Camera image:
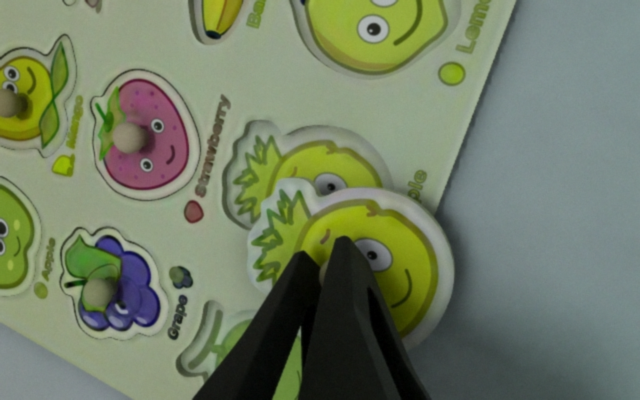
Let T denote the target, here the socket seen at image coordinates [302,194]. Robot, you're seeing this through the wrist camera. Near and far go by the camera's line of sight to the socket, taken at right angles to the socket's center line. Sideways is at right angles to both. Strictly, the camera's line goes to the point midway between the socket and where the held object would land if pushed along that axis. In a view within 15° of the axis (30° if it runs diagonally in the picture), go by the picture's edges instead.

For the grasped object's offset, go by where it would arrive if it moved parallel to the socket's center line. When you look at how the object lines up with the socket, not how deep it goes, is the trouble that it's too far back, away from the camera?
No

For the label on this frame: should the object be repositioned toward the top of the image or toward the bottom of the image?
Top

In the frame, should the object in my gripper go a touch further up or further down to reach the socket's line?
up

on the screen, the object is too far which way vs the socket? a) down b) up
a
